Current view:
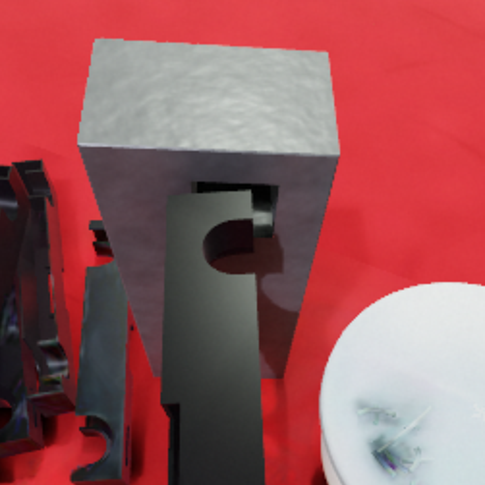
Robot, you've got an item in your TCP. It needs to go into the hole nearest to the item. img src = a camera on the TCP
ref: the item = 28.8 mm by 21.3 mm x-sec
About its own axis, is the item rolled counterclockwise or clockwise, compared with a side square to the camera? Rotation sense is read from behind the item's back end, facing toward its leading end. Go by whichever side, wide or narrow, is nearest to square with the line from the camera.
Counterclockwise
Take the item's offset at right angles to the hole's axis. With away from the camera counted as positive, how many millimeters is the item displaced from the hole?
-7.2 mm
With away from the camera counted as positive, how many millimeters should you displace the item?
7.2 mm
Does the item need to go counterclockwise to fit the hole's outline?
No
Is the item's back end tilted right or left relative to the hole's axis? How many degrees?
Right, 1 degree
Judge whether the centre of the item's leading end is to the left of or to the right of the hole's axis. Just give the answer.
Left
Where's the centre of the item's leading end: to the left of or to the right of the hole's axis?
Left
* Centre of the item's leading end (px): (213, 217)
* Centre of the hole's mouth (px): (234, 211)
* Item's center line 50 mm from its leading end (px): (214, 336)
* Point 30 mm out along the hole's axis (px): (234, 273)
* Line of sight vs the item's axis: 44 degrees
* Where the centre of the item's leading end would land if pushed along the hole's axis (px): (213, 194)
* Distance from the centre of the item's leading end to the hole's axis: 0.0108 m
